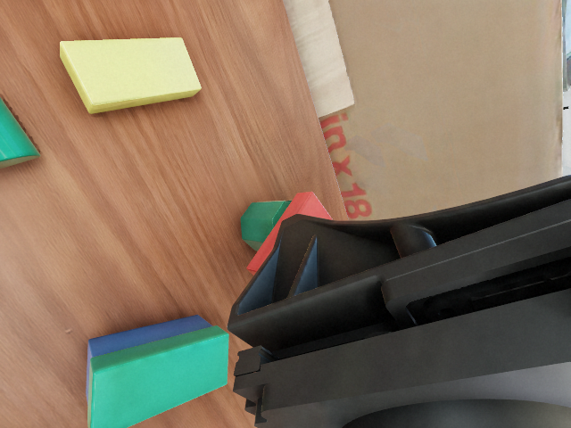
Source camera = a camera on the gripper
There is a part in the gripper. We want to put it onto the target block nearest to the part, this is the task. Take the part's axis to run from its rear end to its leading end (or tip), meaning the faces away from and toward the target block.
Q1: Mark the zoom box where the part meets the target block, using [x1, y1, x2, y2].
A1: [190, 170, 330, 310]
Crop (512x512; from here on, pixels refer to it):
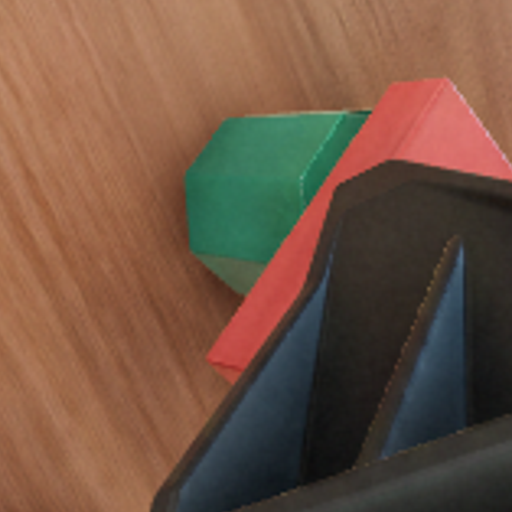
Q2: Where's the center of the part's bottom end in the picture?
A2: x=351, y=260
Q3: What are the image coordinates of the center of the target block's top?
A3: x=383, y=210
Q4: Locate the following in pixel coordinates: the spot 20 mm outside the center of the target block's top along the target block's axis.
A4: x=462, y=216
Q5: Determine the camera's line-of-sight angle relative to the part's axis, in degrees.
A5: 42°
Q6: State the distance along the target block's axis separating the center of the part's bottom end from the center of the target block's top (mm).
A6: 5 mm
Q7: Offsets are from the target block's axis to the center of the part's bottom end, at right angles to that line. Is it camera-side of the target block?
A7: Yes.
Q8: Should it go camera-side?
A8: No.
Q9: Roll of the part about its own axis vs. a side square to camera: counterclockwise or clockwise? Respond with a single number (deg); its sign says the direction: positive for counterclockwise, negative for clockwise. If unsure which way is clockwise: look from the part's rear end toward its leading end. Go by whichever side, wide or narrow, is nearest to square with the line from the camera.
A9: -33
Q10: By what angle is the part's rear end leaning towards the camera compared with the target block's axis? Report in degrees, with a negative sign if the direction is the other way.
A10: 0
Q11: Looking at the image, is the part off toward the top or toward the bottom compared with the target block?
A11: It's off toward the bottom of the image.
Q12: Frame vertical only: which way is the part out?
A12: Toward the bottom
